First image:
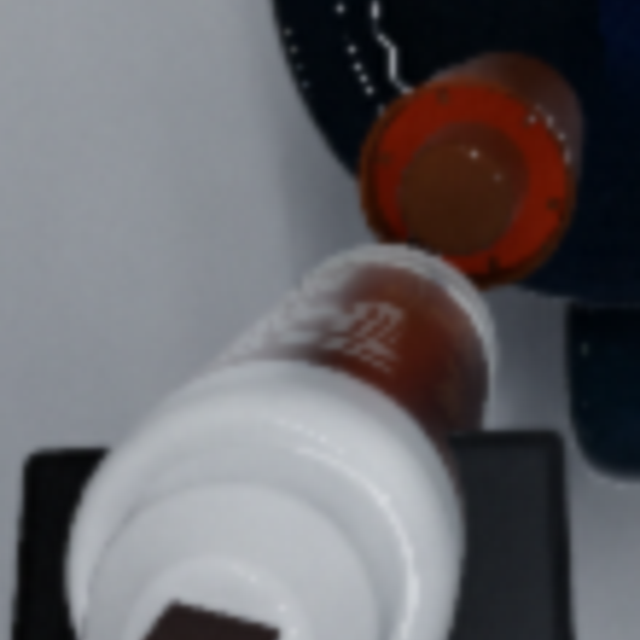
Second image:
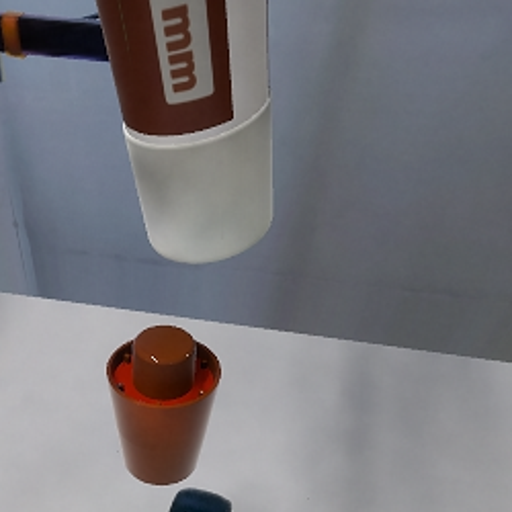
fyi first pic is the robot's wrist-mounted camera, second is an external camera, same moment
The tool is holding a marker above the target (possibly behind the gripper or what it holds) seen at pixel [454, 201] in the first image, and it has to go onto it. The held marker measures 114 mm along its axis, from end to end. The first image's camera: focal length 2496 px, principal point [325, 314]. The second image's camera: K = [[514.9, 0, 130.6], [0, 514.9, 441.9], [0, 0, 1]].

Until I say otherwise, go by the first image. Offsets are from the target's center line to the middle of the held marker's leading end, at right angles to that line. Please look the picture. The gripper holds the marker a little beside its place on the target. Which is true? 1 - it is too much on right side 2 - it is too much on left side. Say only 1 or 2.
2

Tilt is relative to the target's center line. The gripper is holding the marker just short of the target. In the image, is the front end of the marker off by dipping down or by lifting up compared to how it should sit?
down

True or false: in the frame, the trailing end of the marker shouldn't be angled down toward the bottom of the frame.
False

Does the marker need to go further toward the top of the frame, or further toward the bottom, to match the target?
Further toward the top

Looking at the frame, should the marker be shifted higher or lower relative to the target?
Higher

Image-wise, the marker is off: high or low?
Low

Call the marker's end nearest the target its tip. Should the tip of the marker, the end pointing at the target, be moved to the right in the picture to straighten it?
Yes
